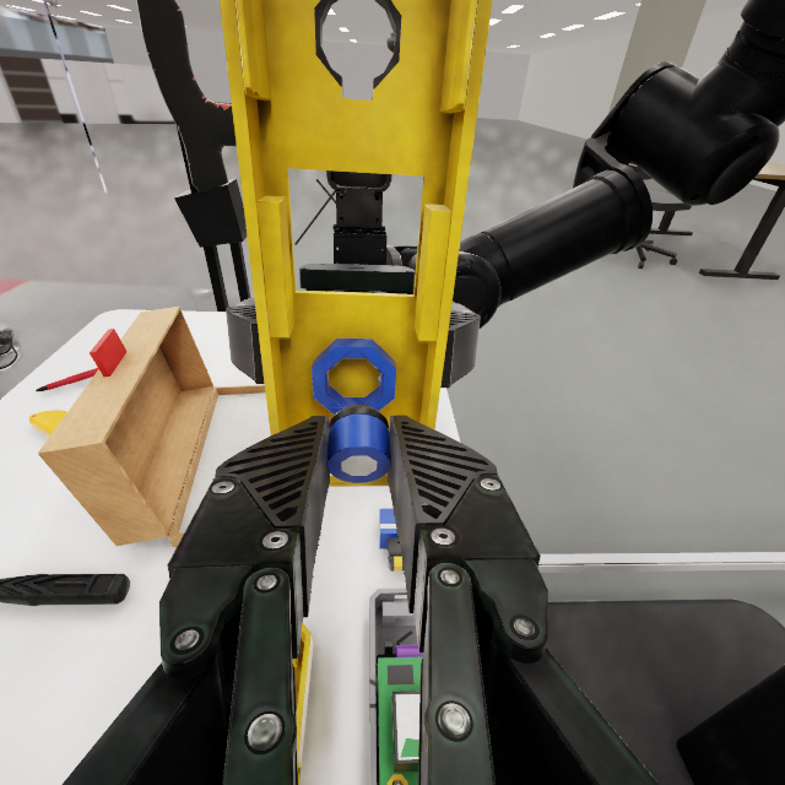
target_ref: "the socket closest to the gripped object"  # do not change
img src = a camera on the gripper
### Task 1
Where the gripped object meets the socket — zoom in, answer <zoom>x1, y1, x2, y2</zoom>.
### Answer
<zoom>240, 310, 440, 510</zoom>
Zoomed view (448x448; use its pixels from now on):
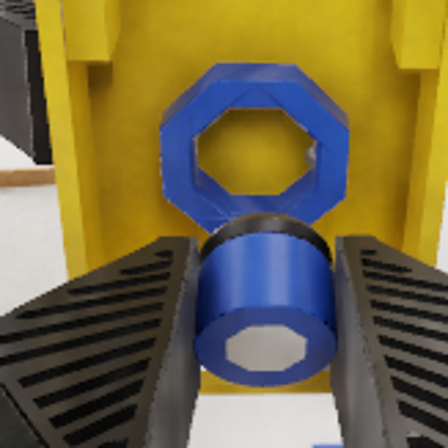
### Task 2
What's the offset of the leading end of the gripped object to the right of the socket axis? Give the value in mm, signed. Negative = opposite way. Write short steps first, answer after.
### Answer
Leading end at (265, 250), socket at (254, 165)
Gap along the axis ≈ 29.5 mm
Pushed straight in, it lands at (264, 162)
Its miss has a component of 10.2 px to the right
Scale that way ≈ 5.19 px/mm
Offset = 10.2 / 5.19 = 2.0 mm
Answer: 2.0
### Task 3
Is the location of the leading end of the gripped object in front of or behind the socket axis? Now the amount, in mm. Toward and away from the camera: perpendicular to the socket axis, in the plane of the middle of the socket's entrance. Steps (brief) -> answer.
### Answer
Leading end at (265, 250), socket at (254, 165)
Gap along the axis ≈ 29.5 mm
Pushed straight in, it lands at (264, 162)
Its miss has a component of 2.9 px toward the viewer
Scale that way ≈ 4.48 px/mm
Offset = 2.9 / 4.48 = 0.6 mm
Answer: In front, 0.6 mm
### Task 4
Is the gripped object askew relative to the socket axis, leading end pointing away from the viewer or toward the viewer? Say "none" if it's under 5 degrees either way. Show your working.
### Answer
Leading end at (265, 250)
10 mm back along its center line: (265, 299)
If it were straight, that would be at (265, 287)
The difference has a component of 12.7 px away from the viewer
At about 5.02 px/mm, that's 12.7 / 5.02 = 2.5 mm
Its rear end leans asin(2.5 / 10) = 14° that way, so its leading end points toward the viewer
Answer: Toward
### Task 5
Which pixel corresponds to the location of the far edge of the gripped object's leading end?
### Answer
(265, 289)
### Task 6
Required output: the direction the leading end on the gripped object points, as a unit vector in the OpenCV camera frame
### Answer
[-0.06, -0.72, 0.69]
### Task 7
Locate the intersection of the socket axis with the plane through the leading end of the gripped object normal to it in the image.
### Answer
(253, 254)
